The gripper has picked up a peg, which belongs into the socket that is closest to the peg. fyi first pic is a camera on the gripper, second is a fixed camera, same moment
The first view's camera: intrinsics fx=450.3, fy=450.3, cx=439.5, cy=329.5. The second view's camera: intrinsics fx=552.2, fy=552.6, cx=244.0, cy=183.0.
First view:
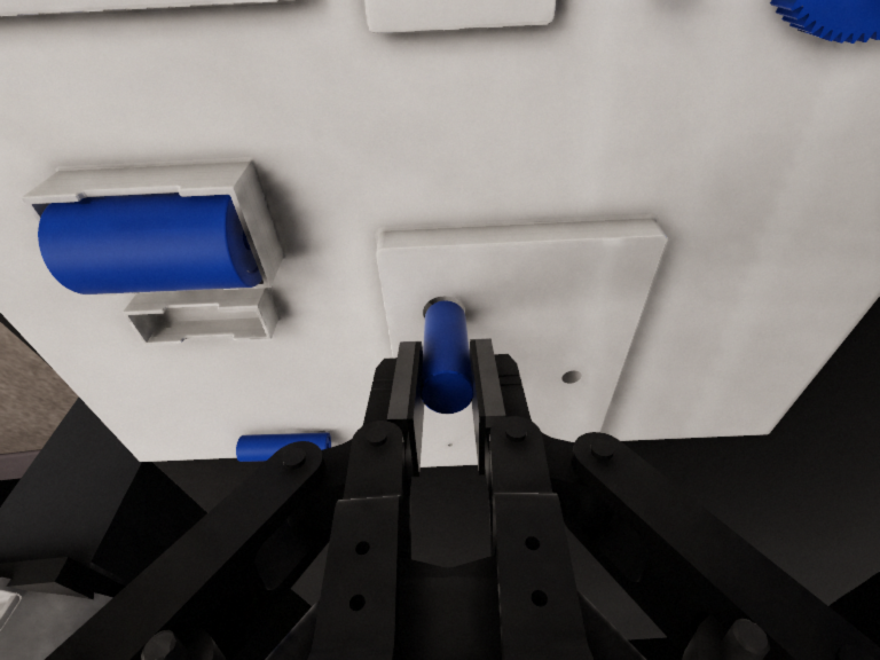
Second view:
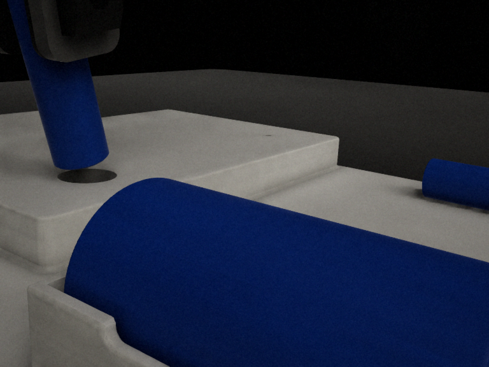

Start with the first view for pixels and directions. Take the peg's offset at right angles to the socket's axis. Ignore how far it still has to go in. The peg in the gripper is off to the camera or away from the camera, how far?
To the camera, 1.5 mm.

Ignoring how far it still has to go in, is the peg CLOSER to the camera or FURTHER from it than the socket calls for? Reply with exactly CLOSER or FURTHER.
CLOSER

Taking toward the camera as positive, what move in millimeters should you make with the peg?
-1.5 mm

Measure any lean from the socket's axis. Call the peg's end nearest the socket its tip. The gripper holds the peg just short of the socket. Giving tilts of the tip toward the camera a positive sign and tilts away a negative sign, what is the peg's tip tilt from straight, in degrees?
-14.5°

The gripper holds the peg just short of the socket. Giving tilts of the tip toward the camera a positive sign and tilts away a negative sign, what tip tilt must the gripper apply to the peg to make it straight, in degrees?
+14.5°
